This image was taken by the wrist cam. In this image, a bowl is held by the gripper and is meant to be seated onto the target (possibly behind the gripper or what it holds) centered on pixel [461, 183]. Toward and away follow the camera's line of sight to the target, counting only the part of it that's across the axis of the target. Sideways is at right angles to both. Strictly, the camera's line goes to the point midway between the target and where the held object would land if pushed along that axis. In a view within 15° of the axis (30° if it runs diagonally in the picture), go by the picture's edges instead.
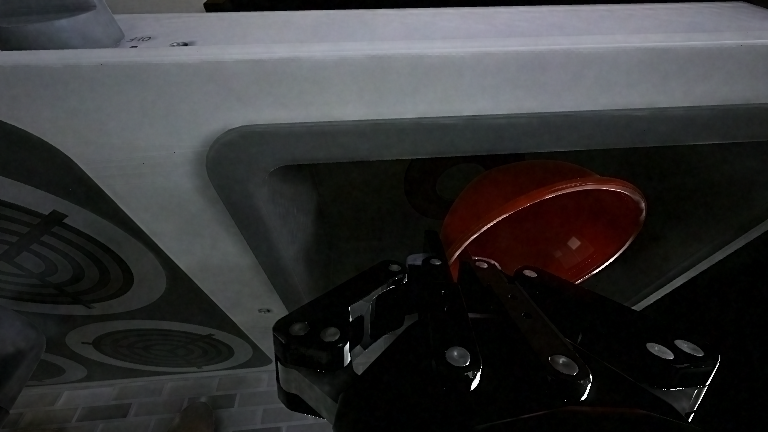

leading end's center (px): x=494, y=196
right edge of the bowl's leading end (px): x=534, y=177
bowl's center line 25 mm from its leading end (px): x=512, y=223
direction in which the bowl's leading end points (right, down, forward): [-0.17, -0.71, 0.69]
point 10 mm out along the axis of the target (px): x=465, y=193
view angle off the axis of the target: 46°
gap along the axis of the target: 20.2 mm
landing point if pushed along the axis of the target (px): x=485, y=176

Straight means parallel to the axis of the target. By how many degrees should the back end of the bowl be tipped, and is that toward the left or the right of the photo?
6°, toward the left.
